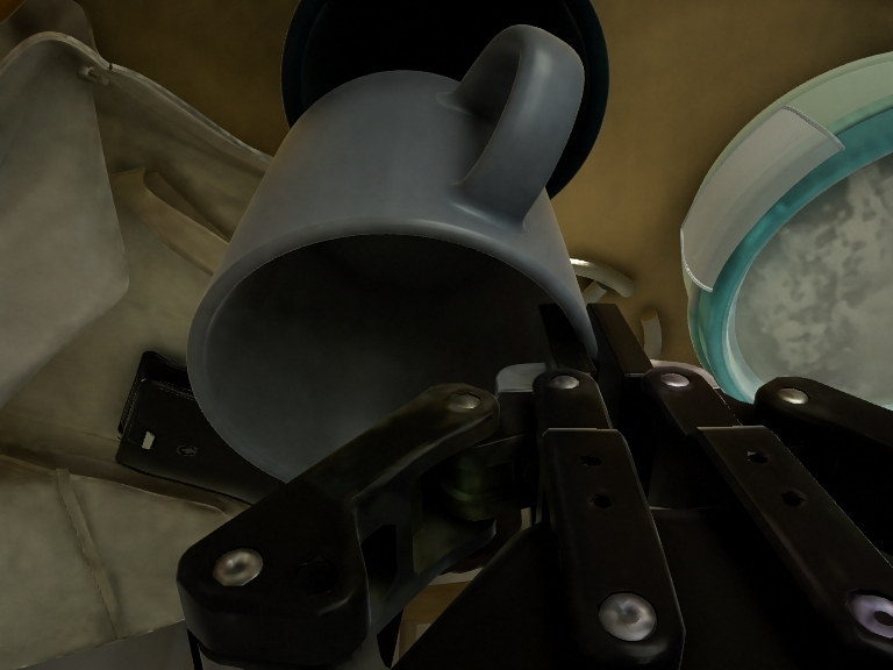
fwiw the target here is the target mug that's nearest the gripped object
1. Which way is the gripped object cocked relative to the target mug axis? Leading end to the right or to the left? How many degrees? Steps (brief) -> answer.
Leading end at (408, 190)
50 mm back along its center line: (401, 294)
If it were straight, that would be at (399, 292)
The difference has a component of 2.6 px to the right
At about 3.97 px/mm, that's 2.6 / 3.97 = 0.7 mm
Its rear end leans asin(0.7 / 50) = 1° that way, so its leading end points to the left
Final answer: Left, 1°

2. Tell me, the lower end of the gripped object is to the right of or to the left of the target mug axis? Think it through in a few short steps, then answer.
Leading end at (408, 190), target mug at (444, 103)
Gap along the axis ≈ 7.7 mm
Pushed straight in, it lands at (409, 177)
Its miss has a component of 30.9 px to the left
Scale that way ≈ 3.33 px/mm
Offset = 30.9 / 3.33 = 9.3 mm
Final answer: Left

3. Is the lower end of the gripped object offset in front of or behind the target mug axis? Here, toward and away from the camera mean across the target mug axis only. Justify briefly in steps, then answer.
Leading end at (408, 190), target mug at (444, 103)
Gap along the axis ≈ 7.7 mm
Pushed straight in, it lands at (409, 177)
Its miss has a component of 75.7 px away from the viewer
Scale that way ≈ 3.07 px/mm
Offset = 75.7 / 3.07 = 24.7 mm
Final answer: Behind
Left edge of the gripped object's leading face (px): (283, 182)
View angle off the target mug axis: 24°
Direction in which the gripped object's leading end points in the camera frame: [-0.01, -0.68, 0.74]
